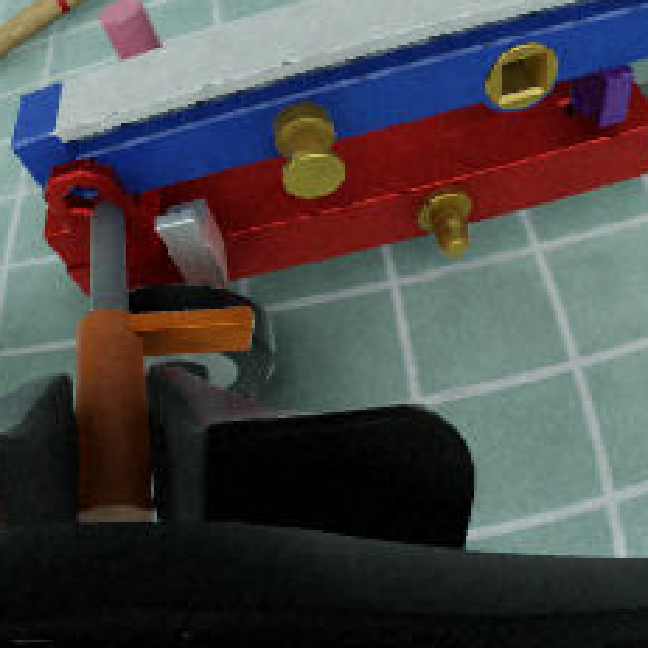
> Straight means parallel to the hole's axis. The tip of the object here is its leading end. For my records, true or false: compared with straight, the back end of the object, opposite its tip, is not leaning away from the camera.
True

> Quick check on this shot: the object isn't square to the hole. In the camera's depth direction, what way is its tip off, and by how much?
Away from the camera, 8.1°

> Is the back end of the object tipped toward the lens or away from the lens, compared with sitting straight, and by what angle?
Toward the lens, 8.1°

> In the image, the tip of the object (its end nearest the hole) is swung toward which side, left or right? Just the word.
left

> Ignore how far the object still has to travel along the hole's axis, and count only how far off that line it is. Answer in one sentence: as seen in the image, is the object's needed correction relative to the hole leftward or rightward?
Its needed correction is leftward.

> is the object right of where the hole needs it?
yes
